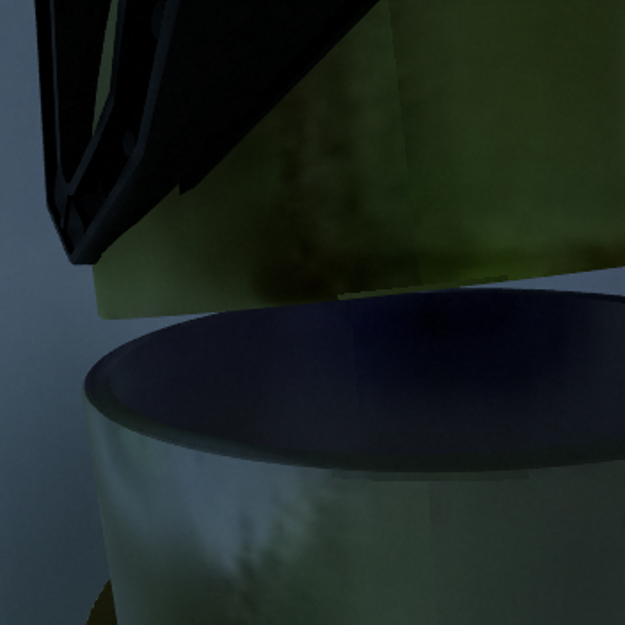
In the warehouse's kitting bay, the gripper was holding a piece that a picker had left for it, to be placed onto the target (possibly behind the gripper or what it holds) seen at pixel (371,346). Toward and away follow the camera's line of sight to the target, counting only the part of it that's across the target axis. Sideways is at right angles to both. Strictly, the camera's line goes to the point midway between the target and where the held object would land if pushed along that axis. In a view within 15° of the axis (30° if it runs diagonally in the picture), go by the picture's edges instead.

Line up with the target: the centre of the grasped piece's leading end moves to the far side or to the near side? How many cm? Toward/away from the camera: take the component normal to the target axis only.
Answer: 0.99 cm to the near side
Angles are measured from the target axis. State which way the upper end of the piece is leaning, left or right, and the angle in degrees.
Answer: Left, 2 degrees
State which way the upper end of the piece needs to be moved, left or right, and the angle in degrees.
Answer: Right, 2 degrees
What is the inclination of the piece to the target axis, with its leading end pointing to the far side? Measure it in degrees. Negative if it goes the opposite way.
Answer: -8
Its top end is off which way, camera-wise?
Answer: Away from the camera.
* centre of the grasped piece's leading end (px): [364, 285]
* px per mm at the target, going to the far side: 1.8
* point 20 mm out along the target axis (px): [360, 206]
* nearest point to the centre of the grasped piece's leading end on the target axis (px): [367, 297]
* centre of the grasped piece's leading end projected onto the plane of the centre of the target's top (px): [368, 330]
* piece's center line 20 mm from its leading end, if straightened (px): [354, 155]
